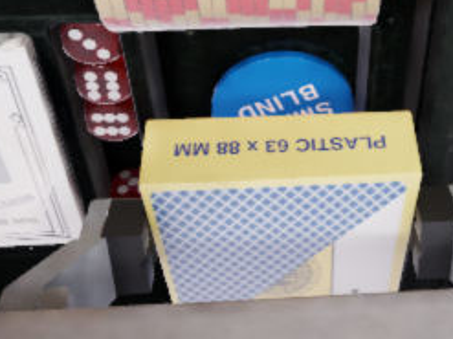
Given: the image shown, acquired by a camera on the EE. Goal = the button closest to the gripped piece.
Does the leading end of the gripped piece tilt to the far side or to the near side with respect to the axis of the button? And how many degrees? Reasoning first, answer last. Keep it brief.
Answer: Leading end at (284, 214)
10 mm back along its center line: (285, 244)
If it were straight, that would be at (285, 242)
The difference has a component of 2.1 px to the far side
At about 2.13 px/mm, that's 2.1 / 2.13 = 1.0 mm
Its rear end leans asin(1.0 / 10) = 6° that way, so its leading end points to the near side
Answer: 6° to the near side
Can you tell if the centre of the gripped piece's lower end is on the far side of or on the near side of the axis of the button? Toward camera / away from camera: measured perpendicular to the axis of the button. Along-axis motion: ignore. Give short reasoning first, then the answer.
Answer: Leading end at (284, 214), button at (283, 112)
Gap along the axis ≈ 47.3 mm
Pushed straight on, it lands at (279, 103)
Its miss has a component of 8.8 px to the near side
Scale that way ≈ 2.13 px/mm
Offset = 8.8 / 2.13 = 4.1 mm
Answer: near side
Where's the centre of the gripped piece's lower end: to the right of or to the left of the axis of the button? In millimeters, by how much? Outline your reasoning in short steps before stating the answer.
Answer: Leading end at (284, 214), button at (283, 112)
Gap along the axis ≈ 47.3 mm
Pushed straight on, it lands at (279, 103)
Its miss has a component of 3.2 px left
Scale that way ≈ 2.94 px/mm
Offset = 3.2 / 2.94 = 1.1 mm
Answer: 1.1 mm left
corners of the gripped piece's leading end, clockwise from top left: (145, 118), (411, 109), (382, 283), (189, 292)
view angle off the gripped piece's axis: 57°
